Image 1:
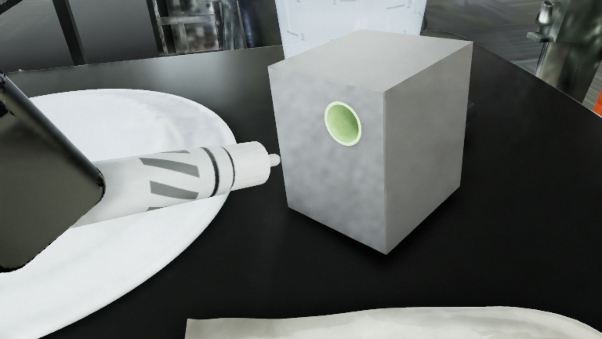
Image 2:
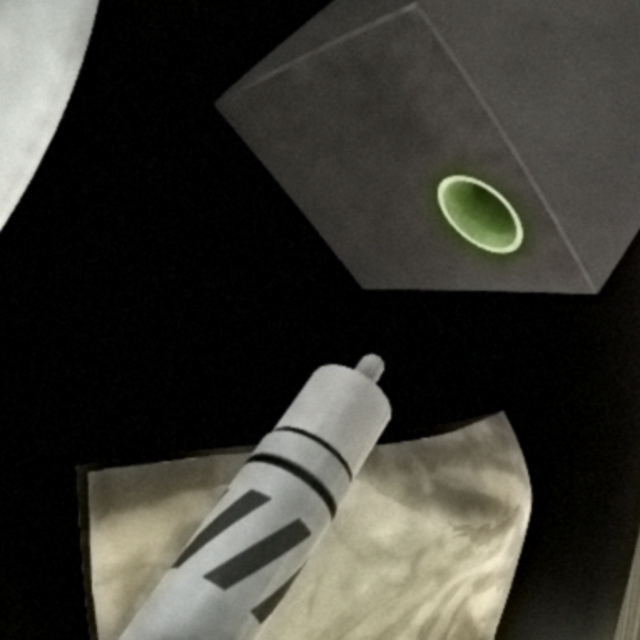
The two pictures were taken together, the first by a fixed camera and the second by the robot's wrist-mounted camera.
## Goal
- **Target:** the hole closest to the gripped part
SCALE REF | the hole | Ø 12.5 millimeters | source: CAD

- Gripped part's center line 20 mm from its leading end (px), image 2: (300,474)
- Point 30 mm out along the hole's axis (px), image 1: (270,165)
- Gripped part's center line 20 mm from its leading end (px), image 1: (213,170)
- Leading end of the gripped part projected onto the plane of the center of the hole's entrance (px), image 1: (344,120)
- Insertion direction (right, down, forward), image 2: [0.64, -0.74, 0.20]
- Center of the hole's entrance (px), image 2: (479,215)

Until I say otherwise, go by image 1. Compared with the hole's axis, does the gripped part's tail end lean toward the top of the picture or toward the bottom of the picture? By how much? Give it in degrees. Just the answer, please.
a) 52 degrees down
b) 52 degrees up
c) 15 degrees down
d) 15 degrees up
d

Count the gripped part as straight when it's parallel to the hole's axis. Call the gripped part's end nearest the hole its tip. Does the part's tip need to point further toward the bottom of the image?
No
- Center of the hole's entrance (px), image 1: (342,124)
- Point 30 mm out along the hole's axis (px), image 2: (355,364)
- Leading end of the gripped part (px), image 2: (377,358)
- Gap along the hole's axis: 27.6 mm

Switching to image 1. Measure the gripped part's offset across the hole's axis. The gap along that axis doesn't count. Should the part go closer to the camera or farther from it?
Farther

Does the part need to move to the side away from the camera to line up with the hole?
Yes
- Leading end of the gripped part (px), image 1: (278,159)
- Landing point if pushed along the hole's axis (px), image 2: (489,220)

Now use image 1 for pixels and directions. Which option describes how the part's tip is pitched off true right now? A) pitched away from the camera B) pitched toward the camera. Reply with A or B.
A

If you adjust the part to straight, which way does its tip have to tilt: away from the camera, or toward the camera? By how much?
Toward the camera, 7 degrees

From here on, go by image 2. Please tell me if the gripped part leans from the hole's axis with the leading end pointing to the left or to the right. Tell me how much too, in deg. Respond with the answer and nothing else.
5 degrees left

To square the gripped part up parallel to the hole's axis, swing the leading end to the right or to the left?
Right
